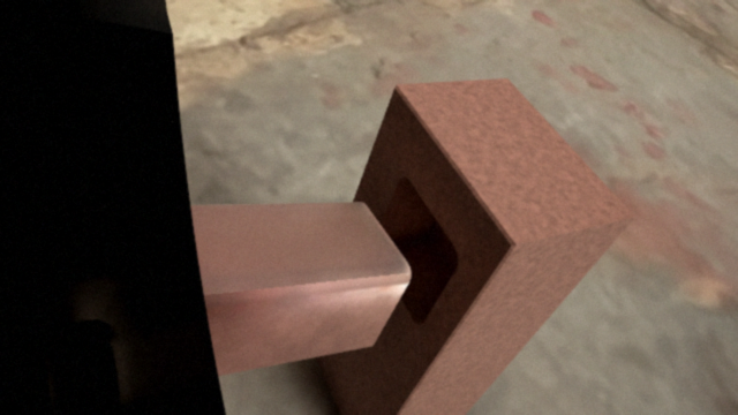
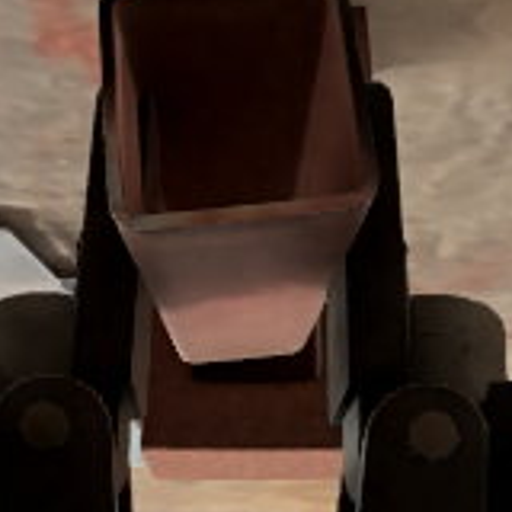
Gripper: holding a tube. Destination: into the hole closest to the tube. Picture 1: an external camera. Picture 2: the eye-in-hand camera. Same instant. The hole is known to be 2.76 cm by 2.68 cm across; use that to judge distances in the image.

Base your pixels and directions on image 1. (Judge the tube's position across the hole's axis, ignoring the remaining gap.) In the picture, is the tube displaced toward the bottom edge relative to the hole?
Yes

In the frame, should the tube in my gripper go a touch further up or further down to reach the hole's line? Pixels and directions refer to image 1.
up

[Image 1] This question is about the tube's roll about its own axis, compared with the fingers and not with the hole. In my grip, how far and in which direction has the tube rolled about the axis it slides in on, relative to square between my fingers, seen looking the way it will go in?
7° counterclockwise

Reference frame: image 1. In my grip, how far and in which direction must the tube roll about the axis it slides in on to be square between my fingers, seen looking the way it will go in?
7° clockwise

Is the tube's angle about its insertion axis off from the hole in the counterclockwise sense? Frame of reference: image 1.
Yes.

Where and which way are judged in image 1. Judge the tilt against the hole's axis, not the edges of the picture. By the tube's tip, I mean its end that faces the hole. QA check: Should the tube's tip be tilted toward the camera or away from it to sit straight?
The tip should be tilted 8° toward the camera.

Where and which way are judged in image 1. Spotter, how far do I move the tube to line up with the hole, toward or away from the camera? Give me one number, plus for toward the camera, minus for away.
-1.8 mm

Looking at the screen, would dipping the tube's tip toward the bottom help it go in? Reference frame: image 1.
No

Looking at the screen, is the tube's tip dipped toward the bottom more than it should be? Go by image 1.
Yes
